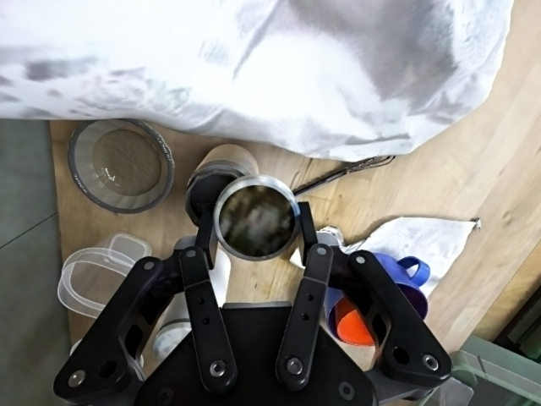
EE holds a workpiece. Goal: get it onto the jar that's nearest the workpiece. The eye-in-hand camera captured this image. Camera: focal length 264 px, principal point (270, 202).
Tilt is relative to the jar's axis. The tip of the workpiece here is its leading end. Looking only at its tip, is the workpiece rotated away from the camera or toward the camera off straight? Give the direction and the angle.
Away from the camera, 6°
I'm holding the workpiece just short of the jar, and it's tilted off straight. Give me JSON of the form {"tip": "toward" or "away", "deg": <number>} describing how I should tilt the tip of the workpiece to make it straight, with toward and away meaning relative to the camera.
{"tip": "toward", "deg": 6}
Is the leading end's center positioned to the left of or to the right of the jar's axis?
right
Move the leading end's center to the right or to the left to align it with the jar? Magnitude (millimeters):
25.3 mm left
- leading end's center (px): (257, 215)
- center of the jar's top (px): (220, 205)
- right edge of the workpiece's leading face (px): (298, 220)
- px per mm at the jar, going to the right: 1.5
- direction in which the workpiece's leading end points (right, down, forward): [-0.07, -0.32, 0.95]
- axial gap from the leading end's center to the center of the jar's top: 15.3 mm
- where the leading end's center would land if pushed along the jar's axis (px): (257, 205)
